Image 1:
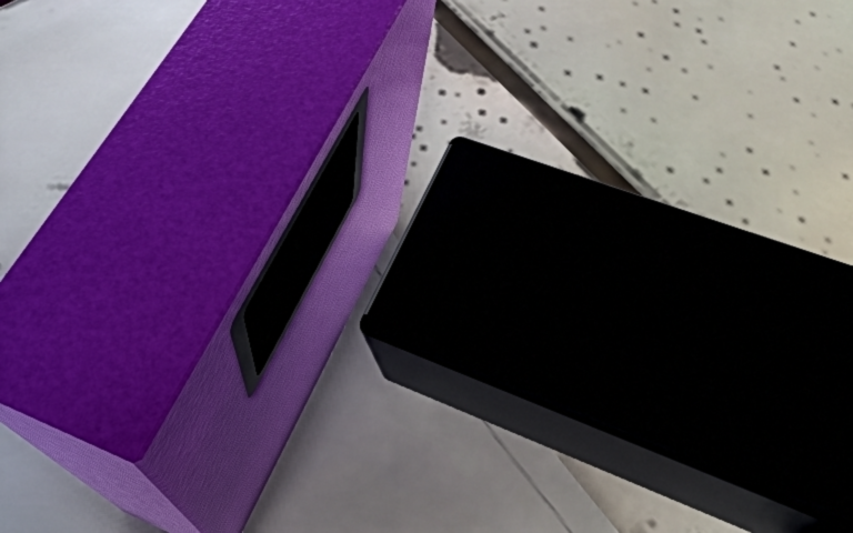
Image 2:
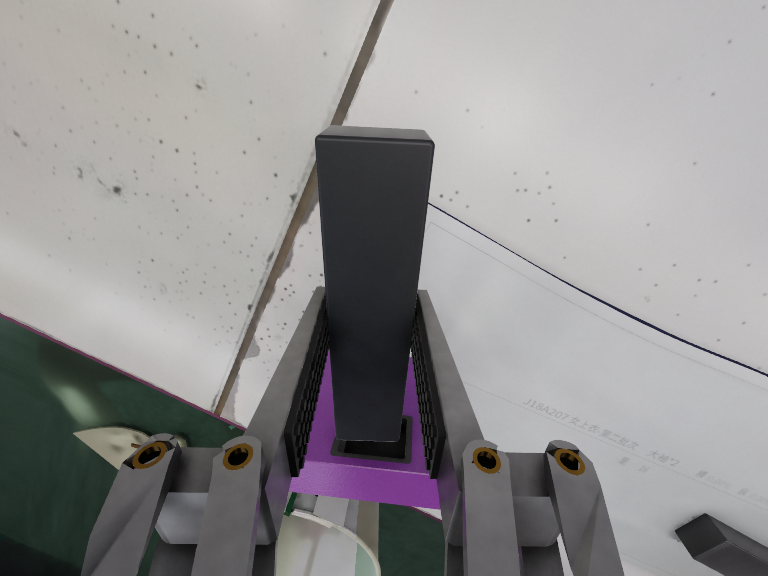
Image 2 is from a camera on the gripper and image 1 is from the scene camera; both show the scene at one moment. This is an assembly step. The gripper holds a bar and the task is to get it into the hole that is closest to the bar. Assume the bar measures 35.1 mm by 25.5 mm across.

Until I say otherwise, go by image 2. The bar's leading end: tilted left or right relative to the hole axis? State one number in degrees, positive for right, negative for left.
-1
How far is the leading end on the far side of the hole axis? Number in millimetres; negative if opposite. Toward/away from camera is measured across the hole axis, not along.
-7
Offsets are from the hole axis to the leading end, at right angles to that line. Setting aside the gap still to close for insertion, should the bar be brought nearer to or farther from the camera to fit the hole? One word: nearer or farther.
farther
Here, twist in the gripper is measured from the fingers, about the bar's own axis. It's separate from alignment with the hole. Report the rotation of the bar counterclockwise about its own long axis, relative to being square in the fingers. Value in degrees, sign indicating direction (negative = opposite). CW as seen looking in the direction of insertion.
-1
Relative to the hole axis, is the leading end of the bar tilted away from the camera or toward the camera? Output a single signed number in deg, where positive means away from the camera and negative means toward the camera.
10
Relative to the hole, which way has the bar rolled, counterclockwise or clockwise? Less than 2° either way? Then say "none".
counterclockwise
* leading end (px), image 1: (414, 259)
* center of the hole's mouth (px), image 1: (306, 247)
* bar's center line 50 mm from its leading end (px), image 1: (722, 375)
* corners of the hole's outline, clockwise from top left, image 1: (359, 107), (352, 200), (257, 378), (242, 313)
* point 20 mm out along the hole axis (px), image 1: (414, 293)
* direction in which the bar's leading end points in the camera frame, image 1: [-0.91, -0.34, 0.24]
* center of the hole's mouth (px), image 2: (374, 434)
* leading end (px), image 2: (368, 420)
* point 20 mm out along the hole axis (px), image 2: (374, 409)
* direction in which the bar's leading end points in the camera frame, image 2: [-0.04, 0.84, 0.55]
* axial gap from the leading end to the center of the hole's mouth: 18 mm
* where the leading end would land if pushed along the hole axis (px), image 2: (368, 443)
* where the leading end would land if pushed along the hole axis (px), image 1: (312, 216)
